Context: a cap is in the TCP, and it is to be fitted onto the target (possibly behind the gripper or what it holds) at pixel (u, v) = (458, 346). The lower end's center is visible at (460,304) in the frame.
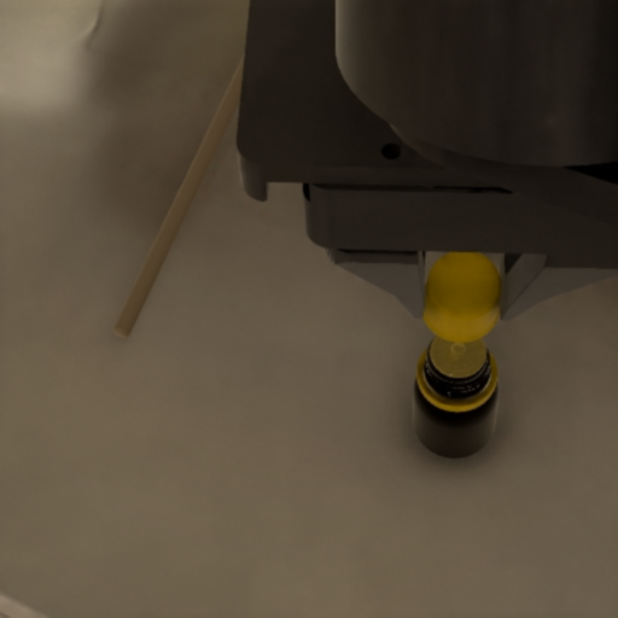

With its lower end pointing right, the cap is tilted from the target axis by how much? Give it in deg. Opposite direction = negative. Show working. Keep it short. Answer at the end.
Lower end at (460,304)
10 mm back along its center line: (462,293)
If it were straight, that would be at (461,285)
The difference has a component of 1.4 px right
At about 3.79 px/mm, that's 1.4 / 3.79 = 0.4 mm
Its upper end leans asin(0.4 / 10) = 2° that way, so its lower end points left
Final answer: -2
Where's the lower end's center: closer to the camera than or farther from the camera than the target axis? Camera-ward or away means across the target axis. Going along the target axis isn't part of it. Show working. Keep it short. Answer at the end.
Lower end at (460,304), target at (458,346)
Gap along the axis ≈ 10.6 mm
Pushed straight on, it lands at (459,322)
Its miss has a component of 23.5 px farther from the camera
Scale that way ≈ 3.17 px/mm
Offset = 23.5 / 3.17 = 7.4 mm
Final answer: Farther
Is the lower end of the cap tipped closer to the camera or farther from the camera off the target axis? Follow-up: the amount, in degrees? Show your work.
Lower end at (460,304)
10 mm back along its center line: (462,293)
If it were straight, that would be at (461,285)
The difference has a component of 7.6 px closer to the camera
At about 3.25 px/mm, that's 7.6 / 3.25 = 2.3 mm
Its upper end leans asin(2.3 / 10) = 13° that way, so its lower end points farther from the camera
Final answer: Farther, 13°
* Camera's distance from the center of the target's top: 39.0 cm
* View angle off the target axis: 28°
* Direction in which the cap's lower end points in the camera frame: [0.05, 0.28, 0.96]
